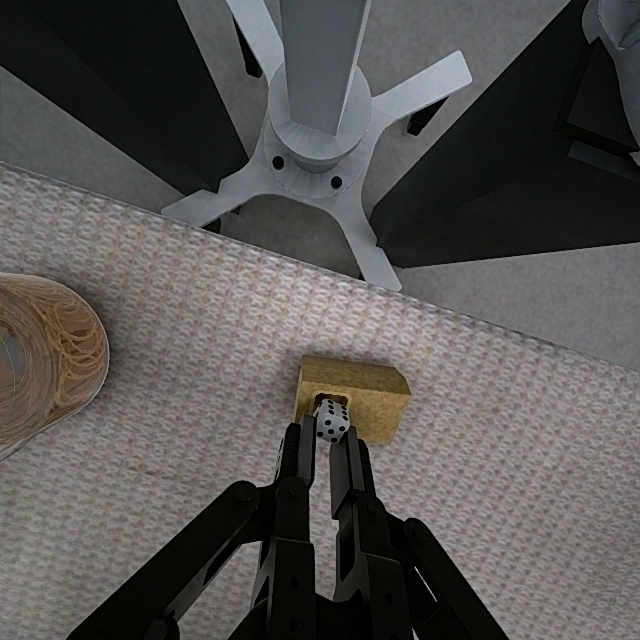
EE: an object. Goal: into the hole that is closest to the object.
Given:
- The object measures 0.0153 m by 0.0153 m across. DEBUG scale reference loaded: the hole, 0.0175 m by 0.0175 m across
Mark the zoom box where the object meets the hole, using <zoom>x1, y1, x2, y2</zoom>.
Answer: <zoom>270, 340, 370, 440</zoom>
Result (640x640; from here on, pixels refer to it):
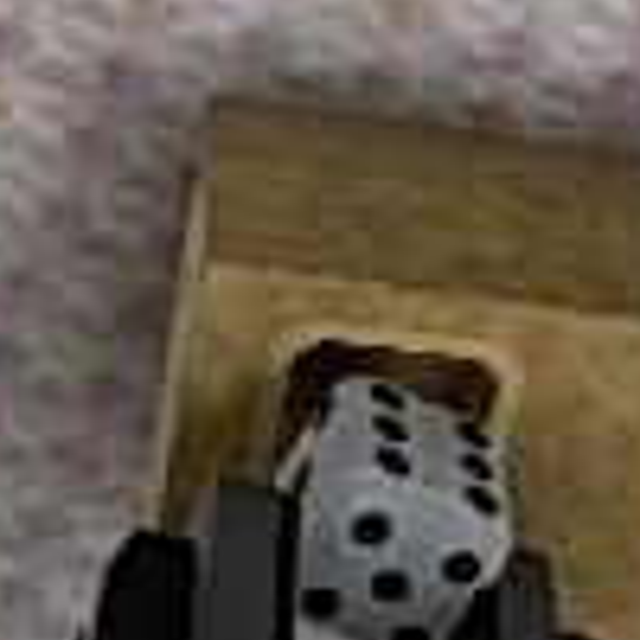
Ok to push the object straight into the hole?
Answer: No. Tilt the object's tail end 7.7 degrees to the far side, pivoting on its leading end. Roll it 19.2 degrees counterclockwise, as seen from its tail end. Then guide it straight in.
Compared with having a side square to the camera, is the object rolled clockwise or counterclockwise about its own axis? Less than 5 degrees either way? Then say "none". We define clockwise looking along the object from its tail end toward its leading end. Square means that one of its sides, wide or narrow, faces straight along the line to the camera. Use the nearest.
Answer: Clockwise
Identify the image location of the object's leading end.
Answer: [381, 455]
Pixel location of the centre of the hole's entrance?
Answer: [382, 426]
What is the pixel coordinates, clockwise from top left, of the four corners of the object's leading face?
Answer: [346, 355], [502, 424], [414, 550], [261, 485]
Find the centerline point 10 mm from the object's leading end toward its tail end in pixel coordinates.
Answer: [387, 538]
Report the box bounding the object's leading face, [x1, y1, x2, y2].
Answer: [261, 355, 502, 550]
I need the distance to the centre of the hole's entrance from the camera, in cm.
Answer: 17.5 cm
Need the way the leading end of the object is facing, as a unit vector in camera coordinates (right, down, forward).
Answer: [-0.02, -0.38, 0.93]
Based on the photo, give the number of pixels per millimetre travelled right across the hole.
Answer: 12.0
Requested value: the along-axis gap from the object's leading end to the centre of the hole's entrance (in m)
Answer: 0.0031
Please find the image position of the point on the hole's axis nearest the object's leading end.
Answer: [384, 453]
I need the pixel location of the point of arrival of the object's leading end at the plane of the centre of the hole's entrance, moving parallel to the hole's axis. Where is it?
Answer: [380, 427]
